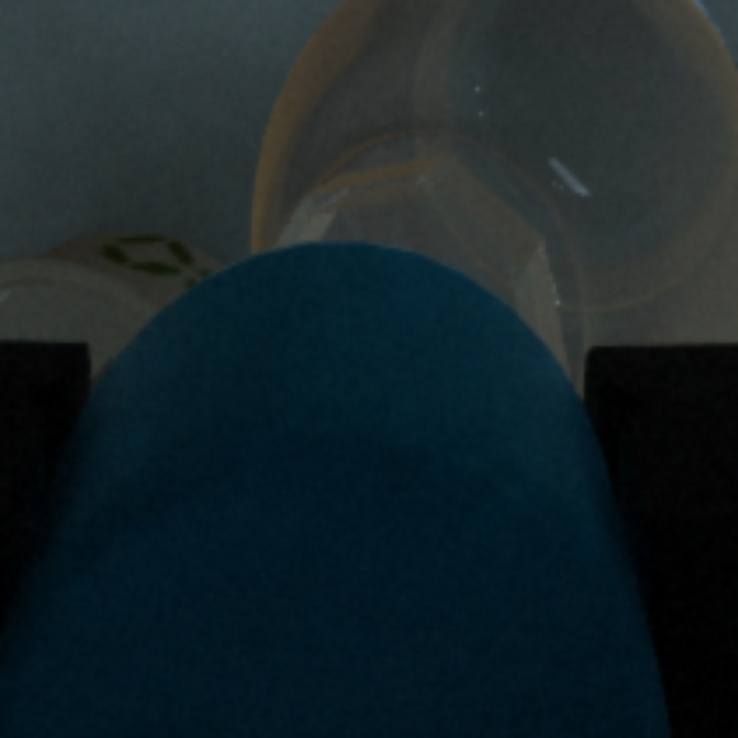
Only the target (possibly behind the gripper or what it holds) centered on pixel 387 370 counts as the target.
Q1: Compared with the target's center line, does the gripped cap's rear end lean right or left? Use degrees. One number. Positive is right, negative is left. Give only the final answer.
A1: 13
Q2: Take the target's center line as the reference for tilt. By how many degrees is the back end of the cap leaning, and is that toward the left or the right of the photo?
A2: 13°, toward the right.
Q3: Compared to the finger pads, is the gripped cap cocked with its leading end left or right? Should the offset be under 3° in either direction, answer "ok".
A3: ok
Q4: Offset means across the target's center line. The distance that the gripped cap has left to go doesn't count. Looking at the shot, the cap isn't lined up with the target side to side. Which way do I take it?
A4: Left
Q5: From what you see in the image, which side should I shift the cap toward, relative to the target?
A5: The left
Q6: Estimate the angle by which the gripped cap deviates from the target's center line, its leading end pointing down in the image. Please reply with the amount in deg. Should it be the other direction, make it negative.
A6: -18
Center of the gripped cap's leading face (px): (332, 531)
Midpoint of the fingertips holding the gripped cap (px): (335, 463)
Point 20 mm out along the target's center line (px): (313, 472)
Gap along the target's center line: 26 mm
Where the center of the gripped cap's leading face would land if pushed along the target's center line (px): (424, 379)
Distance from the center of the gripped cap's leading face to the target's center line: 3 mm
